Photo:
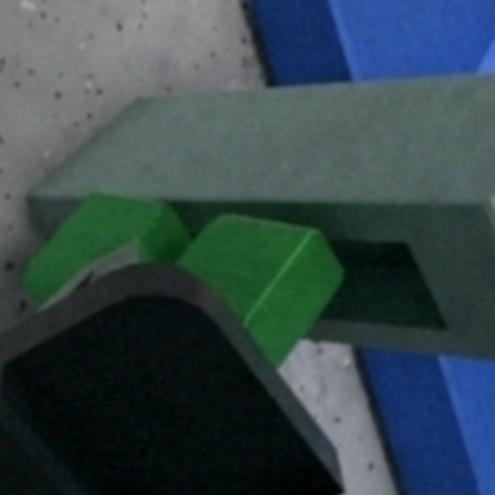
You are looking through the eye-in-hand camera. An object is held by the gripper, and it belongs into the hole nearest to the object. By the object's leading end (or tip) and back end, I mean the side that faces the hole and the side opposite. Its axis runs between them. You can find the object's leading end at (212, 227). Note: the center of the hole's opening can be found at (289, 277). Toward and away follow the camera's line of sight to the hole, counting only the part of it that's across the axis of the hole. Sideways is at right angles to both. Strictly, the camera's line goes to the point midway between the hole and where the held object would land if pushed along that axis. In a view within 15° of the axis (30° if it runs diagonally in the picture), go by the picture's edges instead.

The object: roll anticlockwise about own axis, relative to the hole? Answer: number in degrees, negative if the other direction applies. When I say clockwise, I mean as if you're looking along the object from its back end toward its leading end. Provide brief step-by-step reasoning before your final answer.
Across its leading end, its midline runs from (196, 203) to (228, 251)
Matched to the hole, that would run from (194, 203) to (230, 252)
So it's rolled about 6° clockwise
So: -6
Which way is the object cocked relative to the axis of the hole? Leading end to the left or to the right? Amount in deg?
left, 6°
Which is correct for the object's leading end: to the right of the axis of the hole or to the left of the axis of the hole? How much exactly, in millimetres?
left, 12.8 mm
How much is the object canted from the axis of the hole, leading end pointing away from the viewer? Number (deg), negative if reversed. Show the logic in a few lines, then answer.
If it were straight, the object would be seen about 58° from end-on
It's seen about 66° from end-on
Its back end leans 66 - 58 = 8° away from the viewer, so its leading end points toward the viewer
So: -8
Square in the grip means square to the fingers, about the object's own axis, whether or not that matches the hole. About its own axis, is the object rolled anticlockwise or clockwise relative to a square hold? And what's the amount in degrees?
clockwise, 6°
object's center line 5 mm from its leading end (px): (193, 252)
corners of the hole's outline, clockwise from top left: (153, 232), (406, 242), (450, 331), (194, 306)
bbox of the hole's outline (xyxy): [153, 232, 450, 331]
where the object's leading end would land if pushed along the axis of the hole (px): (222, 218)
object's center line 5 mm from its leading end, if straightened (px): (191, 248)
